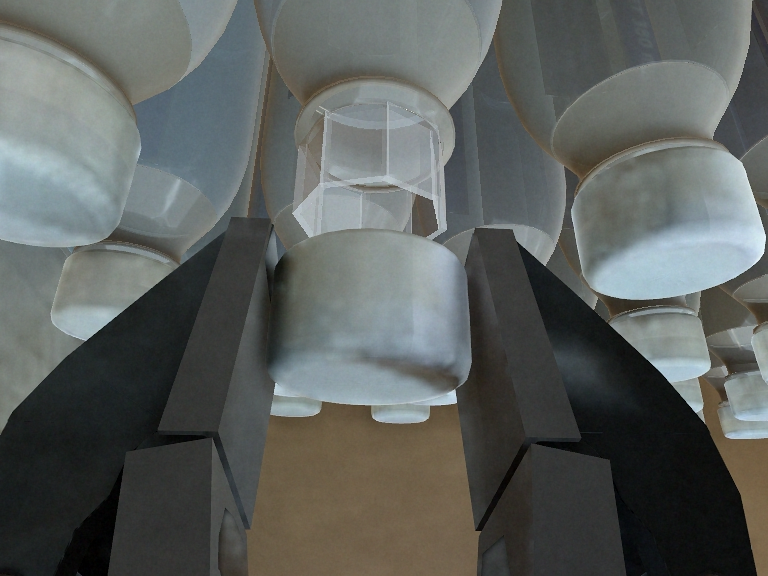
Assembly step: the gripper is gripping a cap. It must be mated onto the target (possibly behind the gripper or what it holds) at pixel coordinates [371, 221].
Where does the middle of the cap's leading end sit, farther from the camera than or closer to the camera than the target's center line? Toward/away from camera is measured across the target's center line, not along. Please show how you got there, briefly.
Leading end at (370, 279), target at (371, 221)
Gap along the axis ≈ 9.7 mm
Pushed straight on, it lands at (371, 230)
Its miss has a component of 8.1 px farther from the camera
Scale that way ≈ 2.92 px/mm
Offset = 8.1 / 2.92 = 2.8 mm
So: Farther
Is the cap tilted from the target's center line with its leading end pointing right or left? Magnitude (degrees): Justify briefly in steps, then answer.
Leading end at (370, 279)
10 mm back along its center line: (369, 334)
If it were straight, that would be at (369, 335)
The difference has a component of 0.1 px right
At about 6.17 px/mm, that's 0.1 / 6.17 = 0.0 mm
Its tail end leans asin(0.0 / 10) = 0° that way
So: 0°
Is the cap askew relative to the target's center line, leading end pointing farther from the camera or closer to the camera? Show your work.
Leading end at (370, 279)
10 mm back along its center line: (369, 334)
If it were straight, that would be at (369, 335)
The difference has a component of 1.0 px closer to the camera
At about 1.91 px/mm, that's 1.0 / 1.91 = 0.5 mm
Its tail end leans asin(0.5 / 10) = 3° that way, so its leading end points farther from the camera
So: Farther
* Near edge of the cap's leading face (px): (372, 226)
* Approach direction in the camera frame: [0.01, -0.92, 0.40]
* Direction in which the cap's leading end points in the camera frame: [0.01, -0.90, 0.44]
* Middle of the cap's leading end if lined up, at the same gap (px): (370, 272)
